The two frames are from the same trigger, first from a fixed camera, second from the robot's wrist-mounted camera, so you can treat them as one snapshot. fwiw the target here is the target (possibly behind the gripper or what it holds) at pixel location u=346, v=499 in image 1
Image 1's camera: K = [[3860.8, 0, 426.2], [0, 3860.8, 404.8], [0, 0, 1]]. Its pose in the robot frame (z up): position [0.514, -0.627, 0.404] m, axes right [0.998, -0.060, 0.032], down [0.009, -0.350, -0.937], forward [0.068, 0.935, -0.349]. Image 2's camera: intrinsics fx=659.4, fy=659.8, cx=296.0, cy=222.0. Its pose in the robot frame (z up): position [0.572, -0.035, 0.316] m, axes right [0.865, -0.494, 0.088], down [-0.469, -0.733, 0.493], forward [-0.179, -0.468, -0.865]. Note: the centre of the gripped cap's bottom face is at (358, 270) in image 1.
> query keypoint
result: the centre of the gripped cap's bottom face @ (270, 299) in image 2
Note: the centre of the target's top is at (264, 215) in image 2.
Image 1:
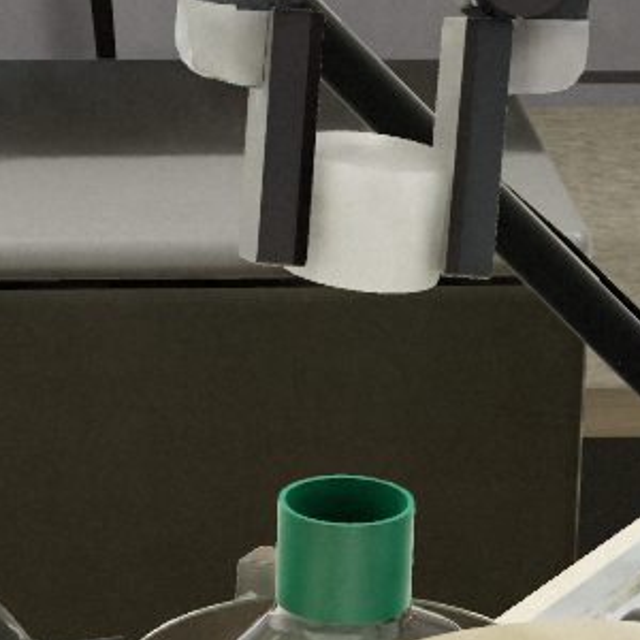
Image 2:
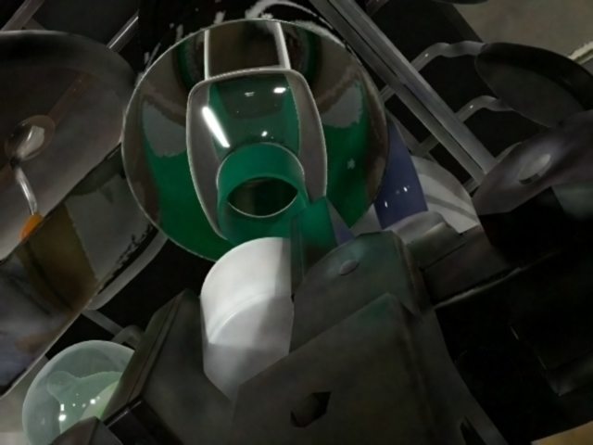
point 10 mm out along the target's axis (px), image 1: (348, 436)
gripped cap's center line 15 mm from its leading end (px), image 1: (372, 170)
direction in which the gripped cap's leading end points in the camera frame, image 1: [-0.14, 0.95, 0.28]
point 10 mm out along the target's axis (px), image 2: (266, 239)
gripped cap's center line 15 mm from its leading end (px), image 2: (282, 351)
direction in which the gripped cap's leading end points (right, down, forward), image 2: [-0.15, -0.40, 0.91]
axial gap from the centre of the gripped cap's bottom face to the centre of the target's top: 34.8 mm
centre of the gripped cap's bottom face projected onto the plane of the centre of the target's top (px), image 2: (261, 202)
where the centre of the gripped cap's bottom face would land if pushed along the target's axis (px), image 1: (352, 492)

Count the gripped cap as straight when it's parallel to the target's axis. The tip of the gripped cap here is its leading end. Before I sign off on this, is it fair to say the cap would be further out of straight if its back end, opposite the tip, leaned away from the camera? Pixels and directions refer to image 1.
Yes

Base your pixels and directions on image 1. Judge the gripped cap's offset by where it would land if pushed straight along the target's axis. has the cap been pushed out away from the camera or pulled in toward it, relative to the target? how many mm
pushed out away from the camera, 3.0 mm

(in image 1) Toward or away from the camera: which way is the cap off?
Away from the camera

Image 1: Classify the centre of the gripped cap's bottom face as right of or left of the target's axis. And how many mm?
right, 0.9 mm

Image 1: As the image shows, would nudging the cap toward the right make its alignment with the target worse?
Yes

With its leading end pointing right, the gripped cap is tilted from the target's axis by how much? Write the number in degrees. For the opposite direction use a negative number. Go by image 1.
-6.0

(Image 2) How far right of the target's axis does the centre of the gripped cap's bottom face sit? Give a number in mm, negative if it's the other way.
-0.4

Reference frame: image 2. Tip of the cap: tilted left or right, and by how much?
Left by 4.0°
